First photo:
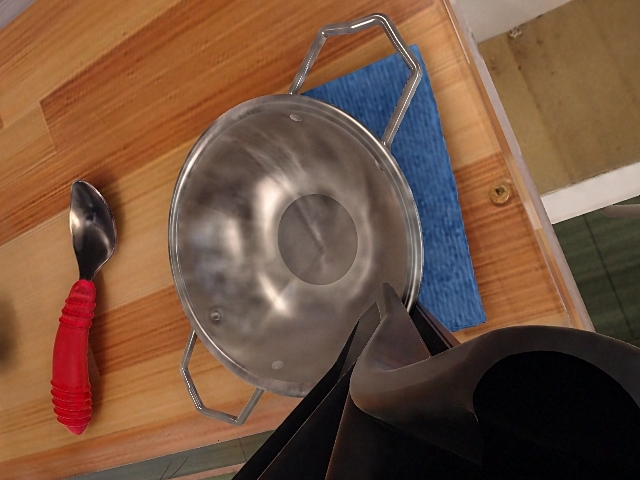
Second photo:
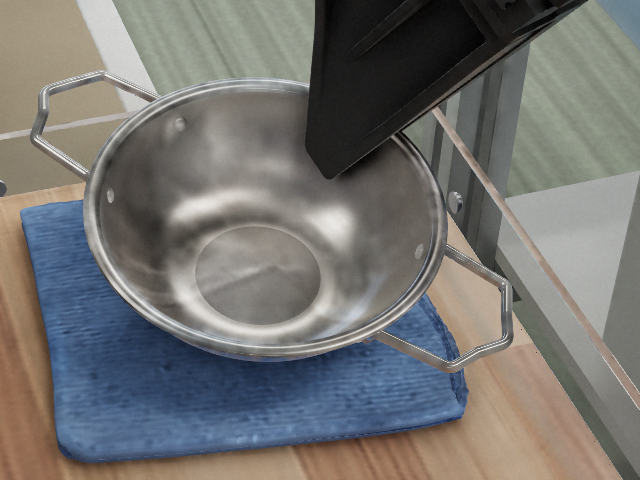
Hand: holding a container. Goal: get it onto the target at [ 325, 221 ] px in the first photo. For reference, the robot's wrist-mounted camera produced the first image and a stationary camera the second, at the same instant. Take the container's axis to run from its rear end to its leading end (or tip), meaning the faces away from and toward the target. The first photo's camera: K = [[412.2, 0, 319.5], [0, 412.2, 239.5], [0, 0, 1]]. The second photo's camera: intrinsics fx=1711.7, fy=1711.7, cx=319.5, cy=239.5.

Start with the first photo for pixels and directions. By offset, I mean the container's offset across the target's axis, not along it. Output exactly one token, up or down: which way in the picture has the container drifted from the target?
down
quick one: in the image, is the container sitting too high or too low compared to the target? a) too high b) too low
b
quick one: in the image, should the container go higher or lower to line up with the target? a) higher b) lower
a
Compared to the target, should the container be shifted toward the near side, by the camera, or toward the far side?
Toward the near side, 1.1 mm.
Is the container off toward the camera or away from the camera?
away from the camera
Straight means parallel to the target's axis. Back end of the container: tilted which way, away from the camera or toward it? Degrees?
Away from the camera, 9°
